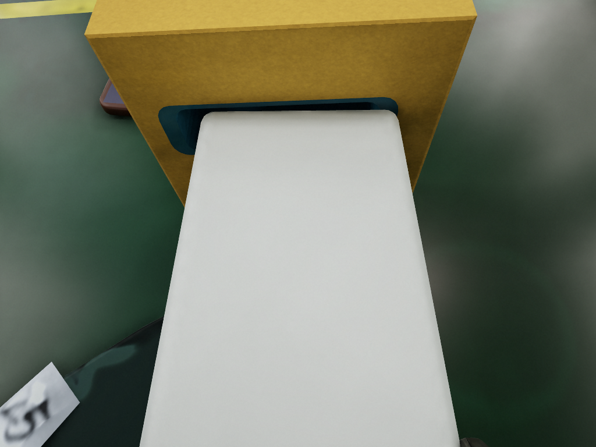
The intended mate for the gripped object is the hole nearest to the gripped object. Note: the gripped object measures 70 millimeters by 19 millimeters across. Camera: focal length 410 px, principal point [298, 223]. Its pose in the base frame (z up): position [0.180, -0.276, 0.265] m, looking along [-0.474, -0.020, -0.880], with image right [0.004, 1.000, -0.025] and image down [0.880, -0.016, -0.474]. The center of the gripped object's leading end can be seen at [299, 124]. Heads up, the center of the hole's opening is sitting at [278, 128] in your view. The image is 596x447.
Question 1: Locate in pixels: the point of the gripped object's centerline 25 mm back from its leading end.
[299, 177]
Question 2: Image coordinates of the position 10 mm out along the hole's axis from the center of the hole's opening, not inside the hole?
[278, 149]
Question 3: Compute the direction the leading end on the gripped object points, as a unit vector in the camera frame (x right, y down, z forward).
[0.00, -0.83, 0.55]
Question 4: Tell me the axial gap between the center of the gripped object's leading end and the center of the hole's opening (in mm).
1.5
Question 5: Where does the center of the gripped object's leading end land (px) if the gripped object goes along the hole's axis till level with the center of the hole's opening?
[299, 121]
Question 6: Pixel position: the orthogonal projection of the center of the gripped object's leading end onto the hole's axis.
[278, 131]
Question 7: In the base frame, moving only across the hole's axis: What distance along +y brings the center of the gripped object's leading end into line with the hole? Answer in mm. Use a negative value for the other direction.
-7.9
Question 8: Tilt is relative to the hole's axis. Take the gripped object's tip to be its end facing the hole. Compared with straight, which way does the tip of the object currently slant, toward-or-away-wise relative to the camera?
Away from the camera
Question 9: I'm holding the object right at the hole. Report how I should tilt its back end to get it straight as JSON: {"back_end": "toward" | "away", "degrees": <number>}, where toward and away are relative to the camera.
{"back_end": "away", "degrees": 5}
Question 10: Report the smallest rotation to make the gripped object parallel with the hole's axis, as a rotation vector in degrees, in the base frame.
[0, 5, 0]
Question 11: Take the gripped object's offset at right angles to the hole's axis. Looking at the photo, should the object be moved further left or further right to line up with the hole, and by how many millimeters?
Further left, 7.7 mm
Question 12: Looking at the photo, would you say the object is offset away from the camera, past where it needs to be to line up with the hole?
No
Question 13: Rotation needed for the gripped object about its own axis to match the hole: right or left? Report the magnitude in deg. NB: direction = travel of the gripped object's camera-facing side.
2° left
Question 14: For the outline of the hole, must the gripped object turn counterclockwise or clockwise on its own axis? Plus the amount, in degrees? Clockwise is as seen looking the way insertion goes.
2° counterclockwise
